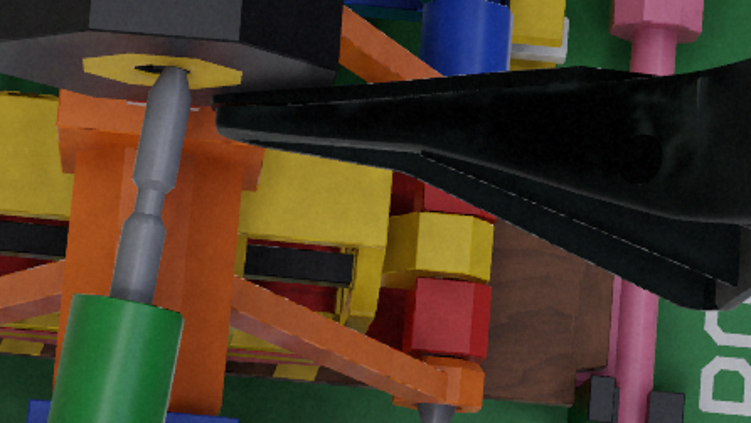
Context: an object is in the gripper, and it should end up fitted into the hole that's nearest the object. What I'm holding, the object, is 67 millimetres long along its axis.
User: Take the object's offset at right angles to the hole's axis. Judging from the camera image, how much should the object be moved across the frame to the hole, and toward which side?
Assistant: 2 mm toward the left
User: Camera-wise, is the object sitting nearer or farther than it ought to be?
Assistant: nearer
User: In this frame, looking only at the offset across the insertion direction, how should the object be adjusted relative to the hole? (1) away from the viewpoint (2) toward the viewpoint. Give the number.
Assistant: 1
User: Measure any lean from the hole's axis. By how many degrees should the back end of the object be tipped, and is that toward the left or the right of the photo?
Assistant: 7°, toward the right.
